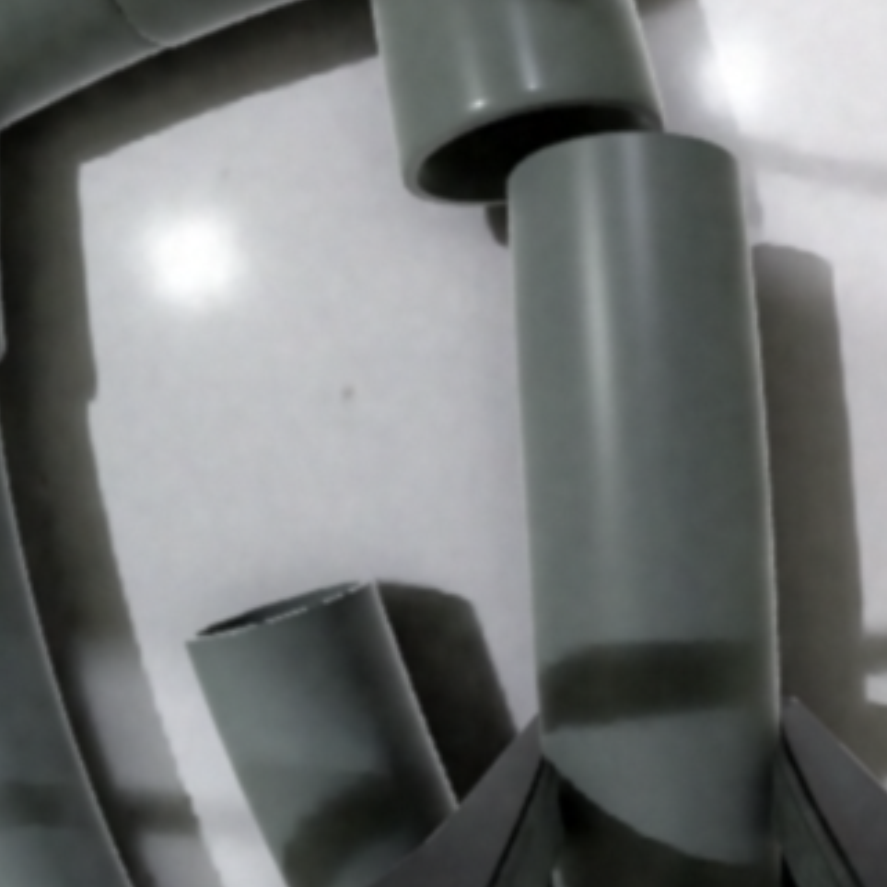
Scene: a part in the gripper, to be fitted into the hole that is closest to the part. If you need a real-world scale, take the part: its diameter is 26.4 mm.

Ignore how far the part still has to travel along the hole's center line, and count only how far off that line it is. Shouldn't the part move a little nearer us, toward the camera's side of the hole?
No

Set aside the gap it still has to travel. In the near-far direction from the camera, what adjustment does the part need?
Move it farther from the camera.

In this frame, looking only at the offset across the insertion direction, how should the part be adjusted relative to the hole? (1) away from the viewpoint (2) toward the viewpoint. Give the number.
1

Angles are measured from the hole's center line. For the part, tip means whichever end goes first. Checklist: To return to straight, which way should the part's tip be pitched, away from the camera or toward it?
The tip should be pitched 3° toward the camera.

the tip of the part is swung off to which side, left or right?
right

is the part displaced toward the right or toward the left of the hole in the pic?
toward the right

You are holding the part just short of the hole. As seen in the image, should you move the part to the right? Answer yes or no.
No
